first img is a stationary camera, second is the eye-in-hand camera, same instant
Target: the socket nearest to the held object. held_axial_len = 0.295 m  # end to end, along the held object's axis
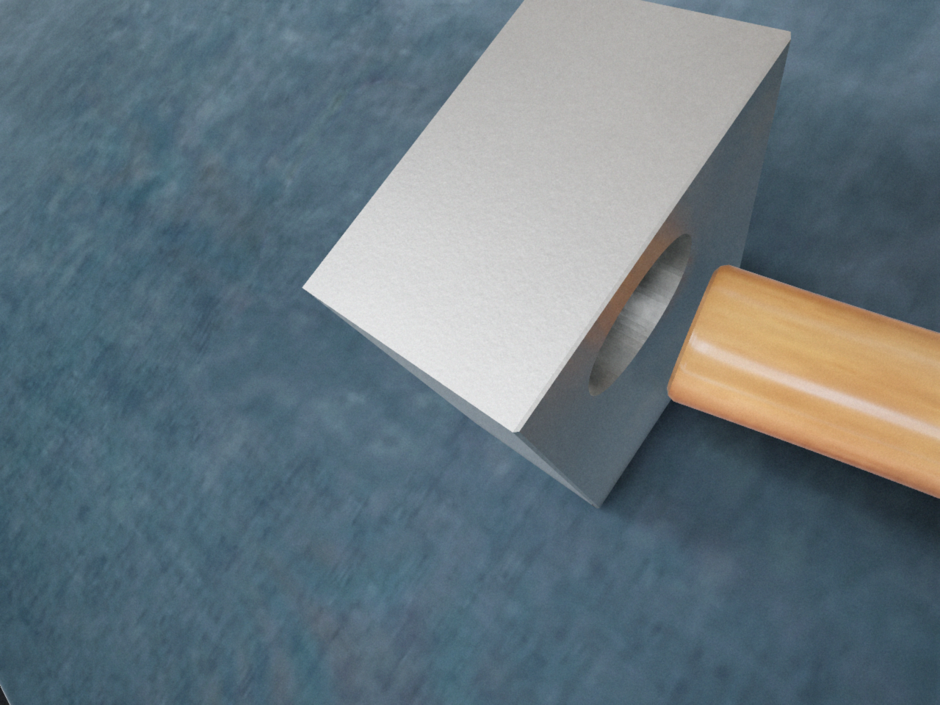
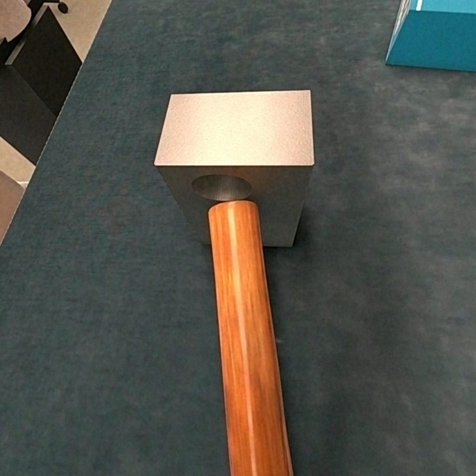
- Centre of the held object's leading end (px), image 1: [690, 329]
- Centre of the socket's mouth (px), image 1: [641, 317]
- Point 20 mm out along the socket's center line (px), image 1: [749, 371]
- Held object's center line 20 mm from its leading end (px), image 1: [802, 366]
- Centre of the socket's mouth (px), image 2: [222, 188]
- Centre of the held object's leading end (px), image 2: [232, 207]
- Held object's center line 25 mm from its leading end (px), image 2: [237, 249]
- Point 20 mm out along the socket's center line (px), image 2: [218, 220]
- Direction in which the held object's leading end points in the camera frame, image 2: [-0.12, -0.94, 0.33]
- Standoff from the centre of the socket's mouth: 6.6 mm
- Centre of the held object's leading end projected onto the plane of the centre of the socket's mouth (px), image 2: [233, 198]
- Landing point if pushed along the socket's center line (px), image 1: [659, 314]

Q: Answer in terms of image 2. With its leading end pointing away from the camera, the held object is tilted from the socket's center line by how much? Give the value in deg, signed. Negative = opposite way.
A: -3

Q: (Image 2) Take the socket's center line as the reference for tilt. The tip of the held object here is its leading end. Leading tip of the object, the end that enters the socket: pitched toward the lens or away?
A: Toward the lens

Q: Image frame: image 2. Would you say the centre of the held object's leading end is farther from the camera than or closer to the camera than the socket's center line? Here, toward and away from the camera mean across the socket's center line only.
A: Farther

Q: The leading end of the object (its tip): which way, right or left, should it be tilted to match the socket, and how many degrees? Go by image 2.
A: Right, 11°

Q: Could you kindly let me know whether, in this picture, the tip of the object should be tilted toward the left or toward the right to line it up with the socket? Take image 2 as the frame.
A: The tip should be tilted toward the right.

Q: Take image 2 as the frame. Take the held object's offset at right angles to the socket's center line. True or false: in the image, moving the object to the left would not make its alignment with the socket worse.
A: True

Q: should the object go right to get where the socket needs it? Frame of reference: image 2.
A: no

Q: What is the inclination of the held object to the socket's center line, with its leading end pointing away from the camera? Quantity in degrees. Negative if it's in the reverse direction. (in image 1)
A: -8

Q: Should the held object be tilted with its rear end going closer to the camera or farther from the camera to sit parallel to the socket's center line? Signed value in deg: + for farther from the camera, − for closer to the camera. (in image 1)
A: -8
